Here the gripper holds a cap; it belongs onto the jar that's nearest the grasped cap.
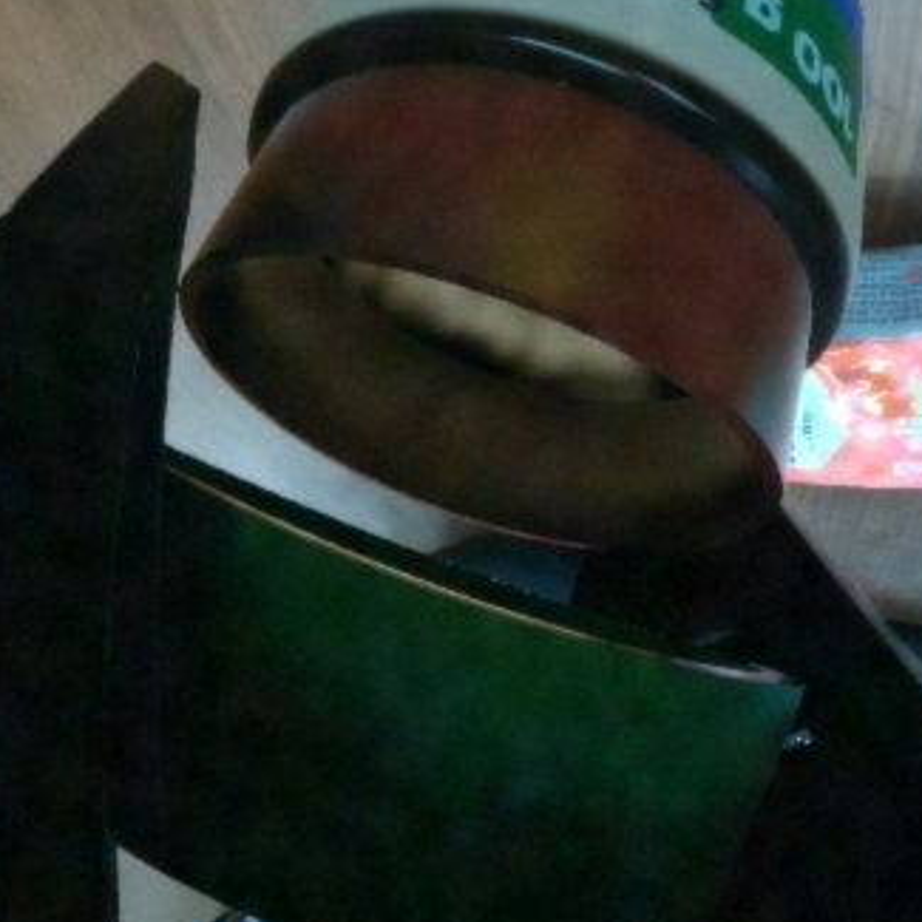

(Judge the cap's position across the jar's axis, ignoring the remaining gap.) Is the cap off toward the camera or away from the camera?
toward the camera

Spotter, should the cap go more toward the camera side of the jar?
No

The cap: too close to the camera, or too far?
Too close

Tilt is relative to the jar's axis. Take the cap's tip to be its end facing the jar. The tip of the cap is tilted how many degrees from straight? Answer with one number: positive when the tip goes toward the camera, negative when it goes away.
+12.7°

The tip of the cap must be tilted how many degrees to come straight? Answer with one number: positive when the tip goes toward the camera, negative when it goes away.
-12.7°

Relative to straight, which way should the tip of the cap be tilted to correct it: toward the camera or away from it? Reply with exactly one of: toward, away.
away
